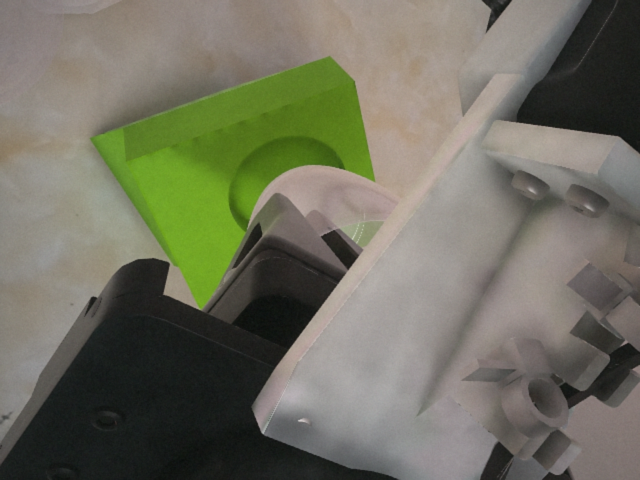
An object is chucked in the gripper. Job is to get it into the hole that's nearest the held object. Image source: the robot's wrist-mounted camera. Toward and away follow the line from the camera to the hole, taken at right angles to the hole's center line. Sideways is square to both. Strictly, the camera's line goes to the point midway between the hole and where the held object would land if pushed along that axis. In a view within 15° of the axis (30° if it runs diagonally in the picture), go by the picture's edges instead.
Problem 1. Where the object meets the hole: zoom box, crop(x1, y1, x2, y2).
crop(180, 60, 420, 300)
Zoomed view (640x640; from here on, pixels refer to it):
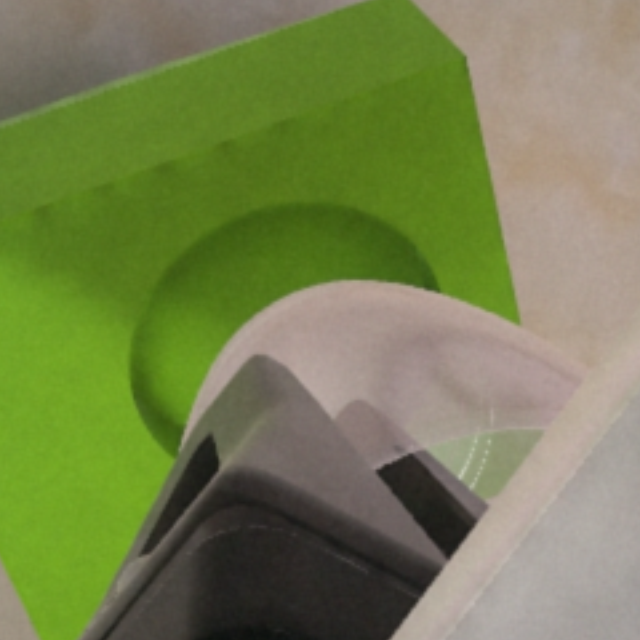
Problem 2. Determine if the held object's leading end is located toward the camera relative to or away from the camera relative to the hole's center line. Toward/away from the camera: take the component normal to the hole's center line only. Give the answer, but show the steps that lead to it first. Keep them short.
Leading end at (343, 421), hole at (291, 353)
Gap along the axis ≈ 31.0 mm
Pushed straight in, it lands at (294, 329)
Its miss has a component of 19.3 px toward the camera
Scale that way ≈ 4.83 px/mm
Offset = 19.3 / 4.83 = 4.0 mm
Answer: toward
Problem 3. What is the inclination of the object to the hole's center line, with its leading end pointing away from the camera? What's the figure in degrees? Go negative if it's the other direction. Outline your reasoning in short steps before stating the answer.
If it were straight, the object would be seen about 36° from end-on
It's seen about 27° from end-on
Its tail end leans 36 - 27 = 9° toward the camera, so its leading end points away from the camera
Answer: 9
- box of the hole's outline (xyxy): [129, 202, 445, 488]
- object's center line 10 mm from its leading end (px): (357, 447)
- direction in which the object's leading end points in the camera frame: [-0.23, -0.43, 0.87]
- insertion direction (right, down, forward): [-0.29, -0.55, 0.79]
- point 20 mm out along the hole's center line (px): (321, 411)
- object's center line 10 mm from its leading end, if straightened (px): (361, 454)
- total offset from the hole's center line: 4.7 mm
